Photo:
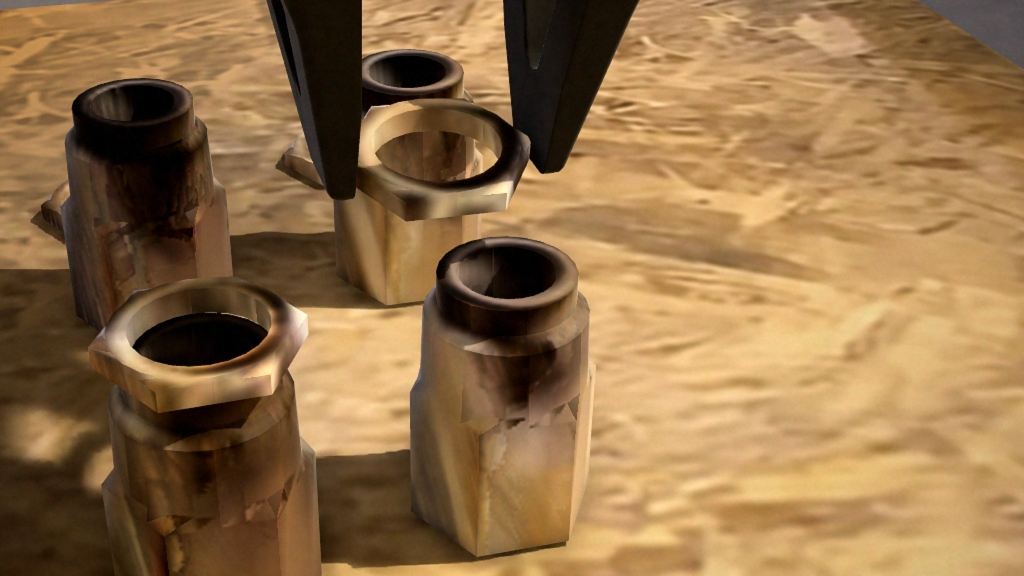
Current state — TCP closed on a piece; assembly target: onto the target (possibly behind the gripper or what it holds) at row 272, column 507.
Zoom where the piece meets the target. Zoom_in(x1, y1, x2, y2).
zoom_in(230, 0, 740, 510)
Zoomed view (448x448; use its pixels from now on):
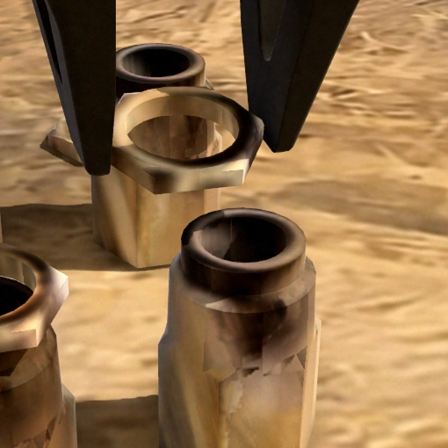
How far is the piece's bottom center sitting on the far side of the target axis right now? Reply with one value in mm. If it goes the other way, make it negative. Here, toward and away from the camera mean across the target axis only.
8.9
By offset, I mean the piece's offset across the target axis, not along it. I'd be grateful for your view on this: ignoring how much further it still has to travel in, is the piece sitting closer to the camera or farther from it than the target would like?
farther
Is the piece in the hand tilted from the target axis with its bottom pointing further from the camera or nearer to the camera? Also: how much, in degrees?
further, 7°
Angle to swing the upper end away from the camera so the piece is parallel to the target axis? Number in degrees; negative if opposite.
7
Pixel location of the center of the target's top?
(243, 239)
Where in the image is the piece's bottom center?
(181, 145)
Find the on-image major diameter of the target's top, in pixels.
126 px
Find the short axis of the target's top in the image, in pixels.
66 px
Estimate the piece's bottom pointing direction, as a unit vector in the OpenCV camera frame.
[-0.07, 0.77, 0.63]
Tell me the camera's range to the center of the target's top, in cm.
22.4 cm
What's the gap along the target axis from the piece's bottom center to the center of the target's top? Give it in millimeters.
12.9 mm
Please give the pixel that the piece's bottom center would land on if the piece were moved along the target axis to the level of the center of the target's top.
(181, 211)
